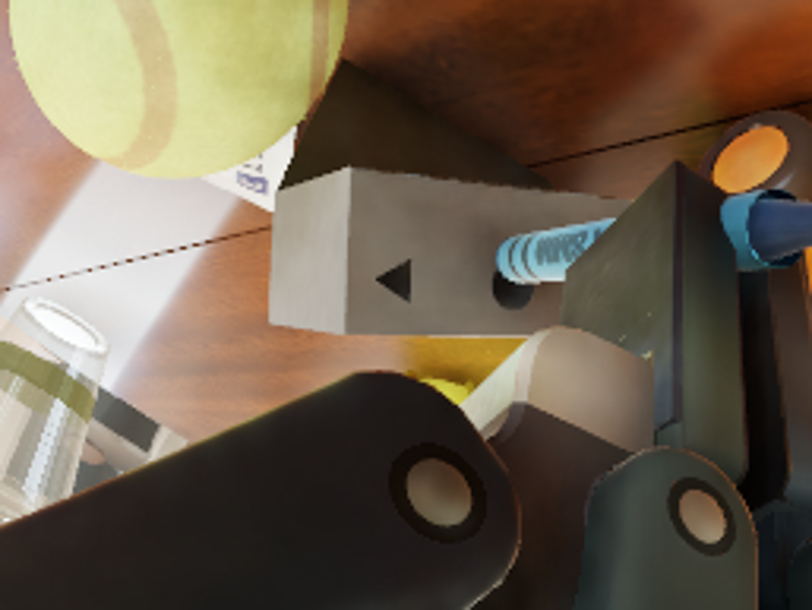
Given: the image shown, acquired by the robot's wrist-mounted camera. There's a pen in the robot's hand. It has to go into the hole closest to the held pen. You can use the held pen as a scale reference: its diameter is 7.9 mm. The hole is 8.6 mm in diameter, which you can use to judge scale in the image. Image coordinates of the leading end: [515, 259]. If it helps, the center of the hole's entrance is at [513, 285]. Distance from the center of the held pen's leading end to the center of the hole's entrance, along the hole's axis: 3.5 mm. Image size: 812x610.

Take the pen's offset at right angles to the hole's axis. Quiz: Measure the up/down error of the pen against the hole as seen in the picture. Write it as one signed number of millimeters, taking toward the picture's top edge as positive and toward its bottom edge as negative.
+4.5 mm
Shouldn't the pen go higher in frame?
No
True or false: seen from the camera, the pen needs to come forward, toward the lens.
False
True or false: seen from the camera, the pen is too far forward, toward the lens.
True
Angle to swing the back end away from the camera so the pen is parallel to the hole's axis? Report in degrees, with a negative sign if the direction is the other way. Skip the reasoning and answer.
11
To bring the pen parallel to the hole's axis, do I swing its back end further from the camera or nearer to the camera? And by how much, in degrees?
further, 11°
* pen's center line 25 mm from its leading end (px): [575, 253]
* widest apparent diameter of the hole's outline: 49 px
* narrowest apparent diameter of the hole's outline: 42 px
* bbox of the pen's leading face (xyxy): [494, 237, 535, 281]
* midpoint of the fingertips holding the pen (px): [681, 251]
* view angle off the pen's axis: 21°
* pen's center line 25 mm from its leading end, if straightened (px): [603, 253]
